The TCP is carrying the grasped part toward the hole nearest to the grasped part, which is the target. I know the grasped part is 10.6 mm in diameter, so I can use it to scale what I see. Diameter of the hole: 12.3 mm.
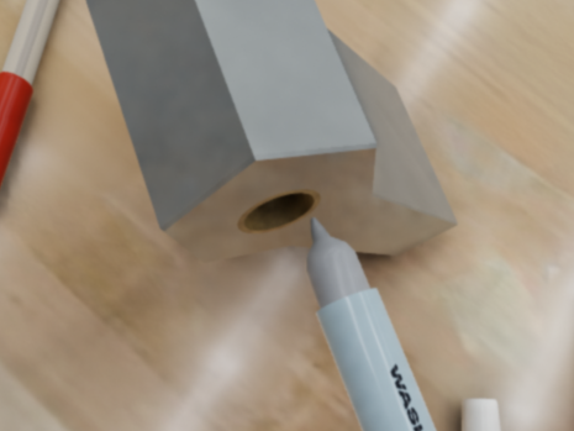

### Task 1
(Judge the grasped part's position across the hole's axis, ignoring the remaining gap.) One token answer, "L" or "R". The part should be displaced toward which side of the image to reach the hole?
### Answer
L
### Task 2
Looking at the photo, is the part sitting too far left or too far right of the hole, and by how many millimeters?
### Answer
Too far right, 4.8 mm
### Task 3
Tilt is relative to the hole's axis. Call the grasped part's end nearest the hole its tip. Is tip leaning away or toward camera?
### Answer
toward
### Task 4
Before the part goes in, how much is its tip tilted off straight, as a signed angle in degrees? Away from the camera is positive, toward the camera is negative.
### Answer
-2.0°
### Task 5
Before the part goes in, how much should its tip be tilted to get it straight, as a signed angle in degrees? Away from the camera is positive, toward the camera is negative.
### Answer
+2.0°
